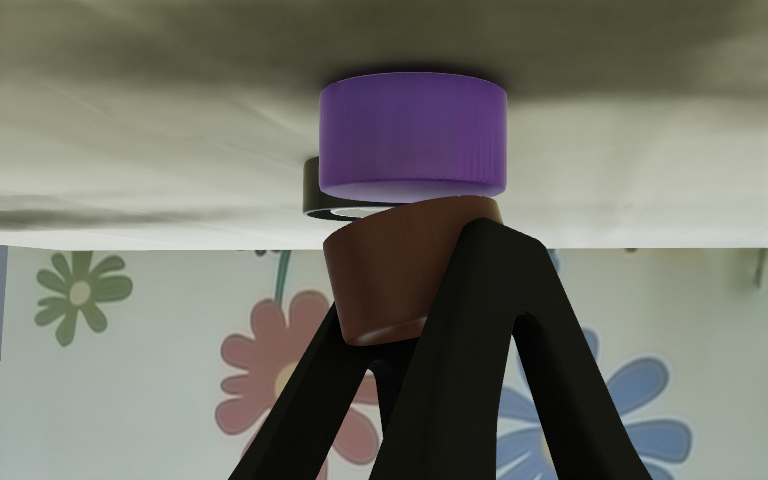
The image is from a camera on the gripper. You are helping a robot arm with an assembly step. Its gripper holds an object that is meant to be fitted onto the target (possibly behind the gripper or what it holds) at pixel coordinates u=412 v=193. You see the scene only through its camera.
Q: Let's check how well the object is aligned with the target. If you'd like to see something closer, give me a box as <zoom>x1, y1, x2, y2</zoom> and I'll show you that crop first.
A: <zoom>190, 0, 580, 390</zoom>
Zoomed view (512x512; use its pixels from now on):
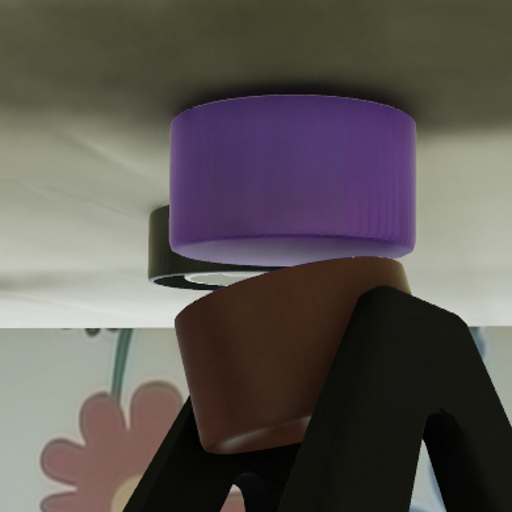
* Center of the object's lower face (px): (288, 296)
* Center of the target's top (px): (291, 253)
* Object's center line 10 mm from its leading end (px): (307, 373)
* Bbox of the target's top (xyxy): [171, 237, 414, 267]
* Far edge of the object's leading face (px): (292, 319)
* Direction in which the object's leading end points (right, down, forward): [-0.23, -0.95, 0.21]
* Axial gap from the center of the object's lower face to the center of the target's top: 0.006 m
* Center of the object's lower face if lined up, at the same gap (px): (291, 298)
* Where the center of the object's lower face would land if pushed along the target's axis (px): (289, 251)
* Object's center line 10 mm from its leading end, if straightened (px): (288, 376)

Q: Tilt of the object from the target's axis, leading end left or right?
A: Left

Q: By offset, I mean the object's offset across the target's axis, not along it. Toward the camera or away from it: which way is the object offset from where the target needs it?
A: Toward

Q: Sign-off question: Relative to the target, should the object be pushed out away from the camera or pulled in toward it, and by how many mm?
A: Out away from the camera, 3 mm

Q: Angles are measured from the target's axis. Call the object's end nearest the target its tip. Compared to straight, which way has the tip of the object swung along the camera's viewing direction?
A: Away from the camera
